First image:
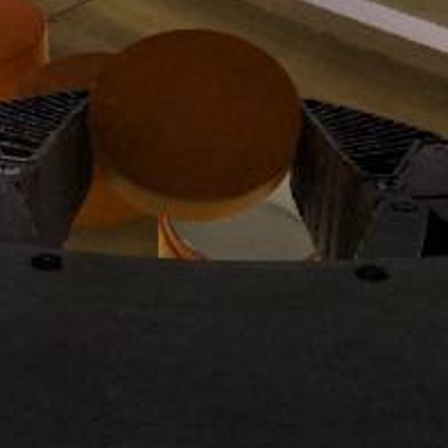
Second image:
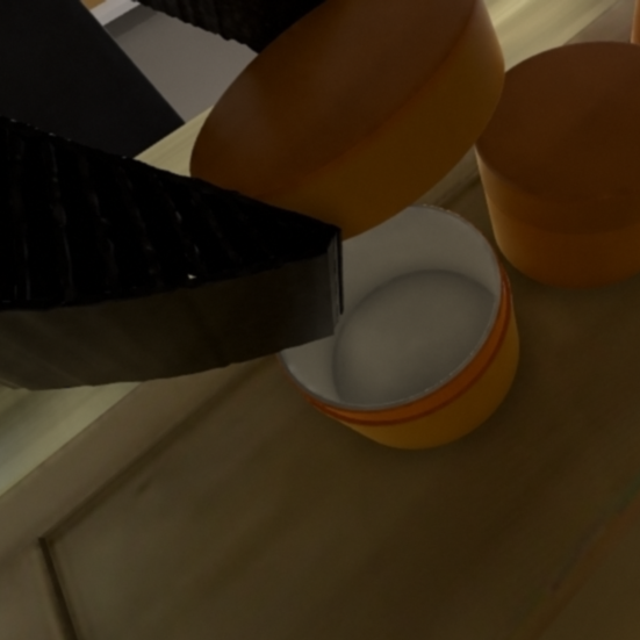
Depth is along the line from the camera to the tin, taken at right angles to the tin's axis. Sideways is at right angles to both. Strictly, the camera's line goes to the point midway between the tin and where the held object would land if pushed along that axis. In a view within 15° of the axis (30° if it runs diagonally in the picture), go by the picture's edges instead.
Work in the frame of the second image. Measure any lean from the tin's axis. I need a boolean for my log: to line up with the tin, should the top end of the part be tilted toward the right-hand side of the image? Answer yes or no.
yes
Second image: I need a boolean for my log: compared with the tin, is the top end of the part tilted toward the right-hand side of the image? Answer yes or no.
no
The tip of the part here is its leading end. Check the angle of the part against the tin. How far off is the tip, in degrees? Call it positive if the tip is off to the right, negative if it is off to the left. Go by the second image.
+11°
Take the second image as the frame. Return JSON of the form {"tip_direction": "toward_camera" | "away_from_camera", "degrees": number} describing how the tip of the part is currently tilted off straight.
{"tip_direction": "toward_camera", "degrees": 10}
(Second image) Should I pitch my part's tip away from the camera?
Yes.
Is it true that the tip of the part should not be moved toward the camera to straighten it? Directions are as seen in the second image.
Yes
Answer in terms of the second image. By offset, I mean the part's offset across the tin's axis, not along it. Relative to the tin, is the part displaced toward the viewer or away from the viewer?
Away from the viewer
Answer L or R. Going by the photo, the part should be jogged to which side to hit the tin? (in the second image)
L
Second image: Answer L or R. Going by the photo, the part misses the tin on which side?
R
